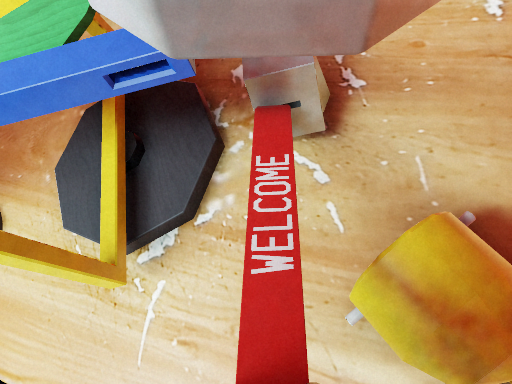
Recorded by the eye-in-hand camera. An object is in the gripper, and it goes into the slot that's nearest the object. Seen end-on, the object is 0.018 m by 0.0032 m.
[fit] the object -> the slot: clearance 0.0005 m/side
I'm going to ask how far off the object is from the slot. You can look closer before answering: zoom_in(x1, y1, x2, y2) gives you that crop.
zoom_in(170, 50, 320, 200)
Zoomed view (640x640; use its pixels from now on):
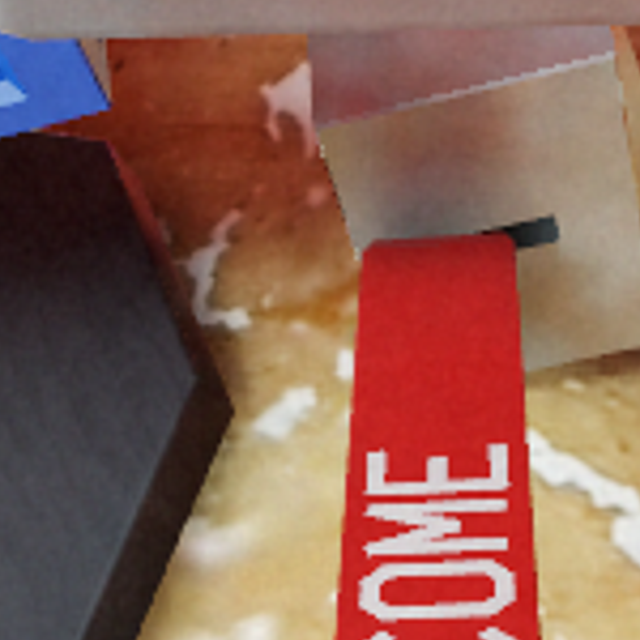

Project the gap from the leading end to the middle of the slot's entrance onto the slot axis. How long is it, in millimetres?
1 mm

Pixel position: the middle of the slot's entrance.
[480, 245]

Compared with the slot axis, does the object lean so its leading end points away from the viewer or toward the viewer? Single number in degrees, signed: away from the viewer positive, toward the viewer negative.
12

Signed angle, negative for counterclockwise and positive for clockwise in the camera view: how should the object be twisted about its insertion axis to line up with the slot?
-9°

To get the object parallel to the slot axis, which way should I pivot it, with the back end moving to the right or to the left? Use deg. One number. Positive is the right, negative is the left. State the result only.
3

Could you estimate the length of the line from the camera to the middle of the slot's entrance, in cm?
21.7 cm

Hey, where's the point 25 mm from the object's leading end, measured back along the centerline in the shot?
[438, 352]

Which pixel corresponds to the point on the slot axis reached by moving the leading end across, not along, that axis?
[481, 248]

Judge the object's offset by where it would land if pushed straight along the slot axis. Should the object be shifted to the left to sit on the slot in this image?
No

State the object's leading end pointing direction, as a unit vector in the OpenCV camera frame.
[0.03, -0.64, 0.77]

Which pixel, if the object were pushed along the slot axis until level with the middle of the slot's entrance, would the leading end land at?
[438, 237]
